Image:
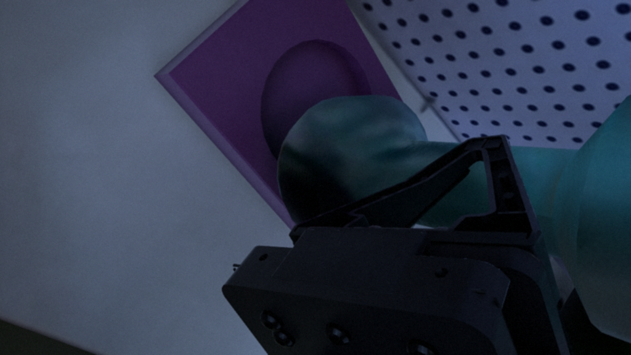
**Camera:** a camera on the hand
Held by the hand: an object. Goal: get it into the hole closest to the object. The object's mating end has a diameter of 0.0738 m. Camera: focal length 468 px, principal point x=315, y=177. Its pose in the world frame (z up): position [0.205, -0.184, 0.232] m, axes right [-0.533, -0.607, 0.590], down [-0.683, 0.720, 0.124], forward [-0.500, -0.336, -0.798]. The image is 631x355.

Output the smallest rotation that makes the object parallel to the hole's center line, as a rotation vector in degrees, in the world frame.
[-1, 0, 0]
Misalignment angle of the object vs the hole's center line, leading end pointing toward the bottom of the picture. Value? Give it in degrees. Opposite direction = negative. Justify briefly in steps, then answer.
Leading end at x=326, y=168
50 mm back along its center line: x=395, y=178
If it were straight, that would be at x=393, y=180
The difference has a component of 2.0 px toward the top of the picture
At about 2.19 px/mm, that's 2.0 / 2.19 = 0.9 mm
Its back end leans asin(0.9 / 50) = 1° that way, so its leading end points toward the bottom of the picture
So: 1
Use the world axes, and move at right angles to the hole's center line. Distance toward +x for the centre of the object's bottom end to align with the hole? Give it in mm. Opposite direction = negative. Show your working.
Move toward the bottom of the picture ≈ -30.7 mm, along [-0.67, 0.75, 0.00]
Move further from the camera ≈ 1.7 mm, along [-0.75, -0.67, 0.00]
x: -30.7 × -0.67 + 1.7 × -0.75 = 19.3 mm
So: 19.3
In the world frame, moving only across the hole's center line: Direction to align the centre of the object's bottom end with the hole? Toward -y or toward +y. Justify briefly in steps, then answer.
Move toward the bottom of the picture ≈ -30.7 mm, along [-0.67, 0.75, 0.00]
Move further from the camera ≈ 1.7 mm, along [-0.75, -0.67, 0.00]
y: -30.7 × 0.75 + 1.7 × -0.67 = -24.2 mm
So: -y
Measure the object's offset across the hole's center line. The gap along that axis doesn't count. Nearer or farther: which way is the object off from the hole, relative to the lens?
Nearer
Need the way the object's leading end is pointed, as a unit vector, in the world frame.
[0.00, 0.02, -1.00]
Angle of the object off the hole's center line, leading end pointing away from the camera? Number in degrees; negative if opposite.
-1
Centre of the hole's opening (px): x=321, y=111
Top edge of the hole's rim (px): x=328, y=40
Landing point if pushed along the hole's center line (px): x=313, y=166
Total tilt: 1 degree
